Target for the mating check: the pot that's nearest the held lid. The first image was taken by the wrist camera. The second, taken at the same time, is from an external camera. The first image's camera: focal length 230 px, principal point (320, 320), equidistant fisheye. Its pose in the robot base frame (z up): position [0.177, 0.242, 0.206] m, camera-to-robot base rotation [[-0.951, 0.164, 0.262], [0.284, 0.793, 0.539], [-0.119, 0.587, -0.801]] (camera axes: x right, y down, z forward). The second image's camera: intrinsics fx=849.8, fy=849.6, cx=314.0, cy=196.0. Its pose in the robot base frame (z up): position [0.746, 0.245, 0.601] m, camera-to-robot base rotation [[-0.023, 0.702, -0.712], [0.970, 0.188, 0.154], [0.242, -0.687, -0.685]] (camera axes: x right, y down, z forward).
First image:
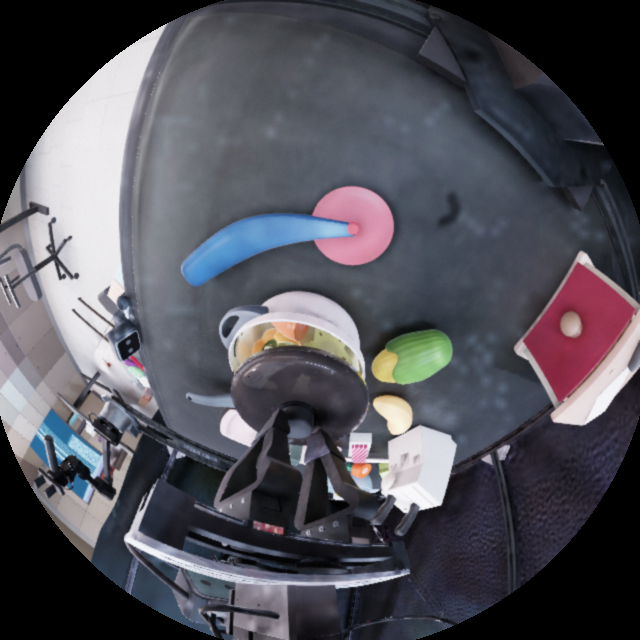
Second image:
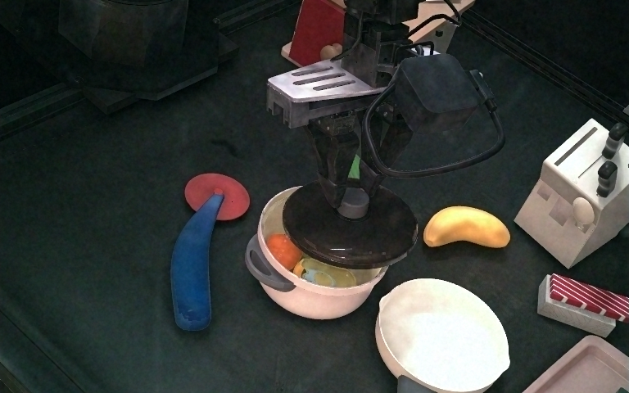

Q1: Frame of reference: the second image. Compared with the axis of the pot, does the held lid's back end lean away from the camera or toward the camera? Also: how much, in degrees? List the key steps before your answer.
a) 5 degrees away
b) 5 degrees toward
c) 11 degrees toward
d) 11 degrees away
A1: Leading end at (349, 224)
20 mm back along its center line: (353, 206)
If it were straight, that would be at (356, 208)
The difference has a component of 1.5 px away from the camera
At about 0.82 px/mm, that's 1.5 / 0.82 = 1.8 mm
Its back end leans asin(1.8 / 20) = 5° that way, so its leading end points toward the camera
Answer: a
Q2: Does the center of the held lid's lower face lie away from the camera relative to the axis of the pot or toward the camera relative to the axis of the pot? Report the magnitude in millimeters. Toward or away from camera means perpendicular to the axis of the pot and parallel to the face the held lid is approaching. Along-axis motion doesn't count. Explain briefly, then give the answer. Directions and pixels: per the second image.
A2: The second image: leading end at (349, 224), pot at (327, 234)
The first image: leading end at (299, 401), pot at (293, 376)
Let g be the gap along the axis, d the offset away from the second image's camera, and s the offset to the right in the second image
s ≈ 14.8 mm
In the second image it looks 14.4 mm out along the axis: 0.7 g + 0.71 d - 0.01 s = 14.4
In the first image it looks 9.5 mm across the axis (right is positive): 0.97 d + 0.26 s = 9.5
Solving: g = 14.9 mm, d = 5.8 mm
Answer: Away, 5.8 mm
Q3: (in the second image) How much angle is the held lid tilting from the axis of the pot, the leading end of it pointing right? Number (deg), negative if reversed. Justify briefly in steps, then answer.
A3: Leading end at (349, 224)
20 mm back along its center line: (353, 206)
If it were straight, that would be at (356, 208)
The difference has a component of 4.0 px left
At about 1.21 px/mm, that's 4.0 / 1.21 = 3.3 mm
Its back end leans asin(3.3 / 20) = 9° that way, so its leading end points right
Answer: 9
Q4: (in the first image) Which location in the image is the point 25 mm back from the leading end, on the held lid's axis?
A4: (296, 425)
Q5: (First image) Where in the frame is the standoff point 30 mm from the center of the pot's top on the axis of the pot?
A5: (286, 406)
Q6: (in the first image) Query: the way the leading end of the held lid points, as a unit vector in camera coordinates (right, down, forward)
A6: [0.03, -0.45, 0.89]
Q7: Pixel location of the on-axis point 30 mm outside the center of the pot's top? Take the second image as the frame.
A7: (336, 210)
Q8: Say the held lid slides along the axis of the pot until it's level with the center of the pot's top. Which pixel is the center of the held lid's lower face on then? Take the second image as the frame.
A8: (345, 236)
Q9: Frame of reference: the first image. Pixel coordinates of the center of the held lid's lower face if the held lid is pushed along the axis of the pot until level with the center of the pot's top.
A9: (302, 387)
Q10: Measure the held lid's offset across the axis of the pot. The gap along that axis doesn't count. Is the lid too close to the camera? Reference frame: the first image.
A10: No.
